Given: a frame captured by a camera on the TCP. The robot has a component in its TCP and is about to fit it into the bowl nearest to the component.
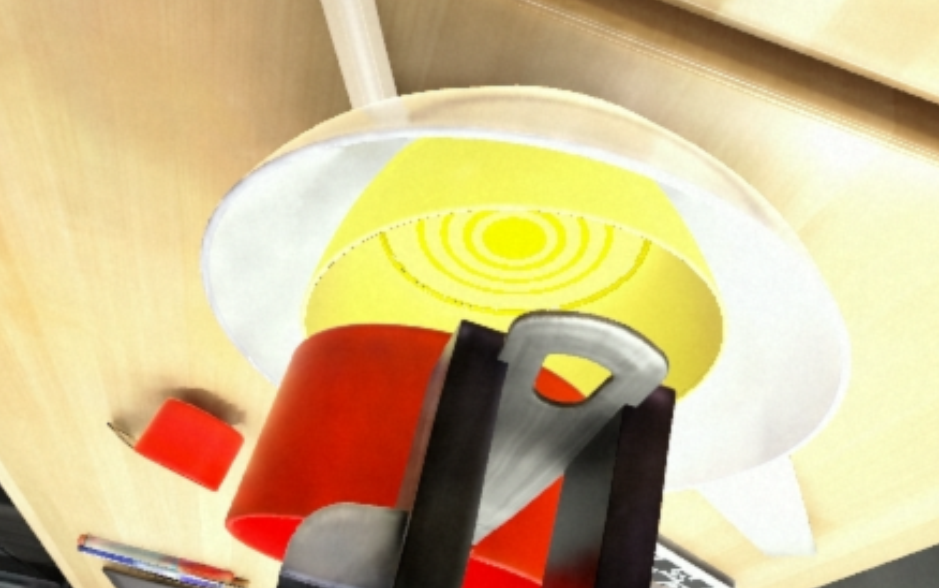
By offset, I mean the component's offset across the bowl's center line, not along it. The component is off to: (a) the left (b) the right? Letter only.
a
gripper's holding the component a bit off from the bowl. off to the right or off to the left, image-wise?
to the left
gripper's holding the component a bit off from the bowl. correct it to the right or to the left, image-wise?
to the right
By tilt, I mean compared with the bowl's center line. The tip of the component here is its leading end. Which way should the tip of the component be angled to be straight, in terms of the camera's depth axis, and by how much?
Away from the camera, 6°
